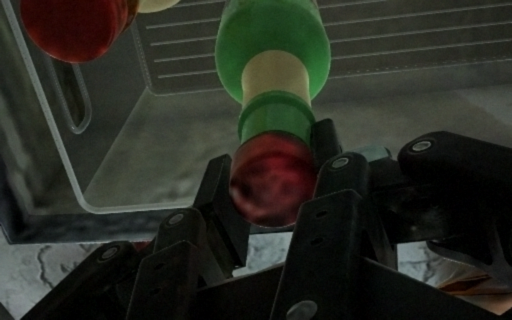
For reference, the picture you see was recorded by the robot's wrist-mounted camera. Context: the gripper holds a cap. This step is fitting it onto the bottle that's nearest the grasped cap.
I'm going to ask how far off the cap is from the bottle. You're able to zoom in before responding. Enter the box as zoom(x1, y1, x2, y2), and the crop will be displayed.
zoom(200, 90, 360, 250)
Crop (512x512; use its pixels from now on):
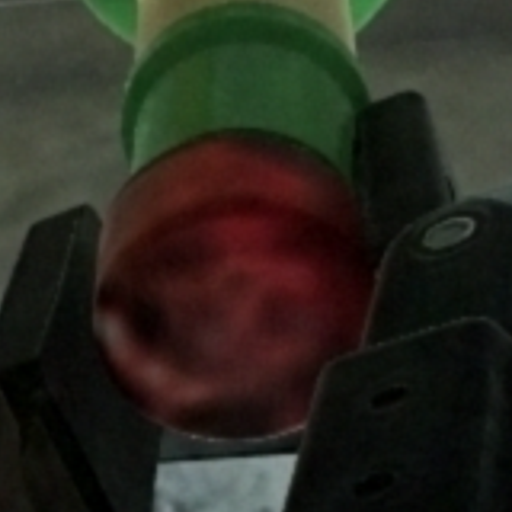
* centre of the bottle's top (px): (244, 230)
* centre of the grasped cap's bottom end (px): (233, 253)
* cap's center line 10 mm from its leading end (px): (239, 313)
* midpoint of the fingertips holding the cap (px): (255, 238)
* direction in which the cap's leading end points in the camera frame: [-0.02, -0.49, 0.87]
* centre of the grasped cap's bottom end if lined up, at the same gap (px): (243, 237)
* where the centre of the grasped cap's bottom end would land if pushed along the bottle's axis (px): (233, 247)
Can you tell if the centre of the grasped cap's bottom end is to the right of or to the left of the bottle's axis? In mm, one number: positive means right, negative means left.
-0.9
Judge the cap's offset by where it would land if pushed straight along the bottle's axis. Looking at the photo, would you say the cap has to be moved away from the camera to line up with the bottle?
No
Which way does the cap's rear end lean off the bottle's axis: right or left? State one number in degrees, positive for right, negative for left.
+4.5
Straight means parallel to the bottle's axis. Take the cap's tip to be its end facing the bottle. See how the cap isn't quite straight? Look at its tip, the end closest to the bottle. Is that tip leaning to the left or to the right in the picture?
Left
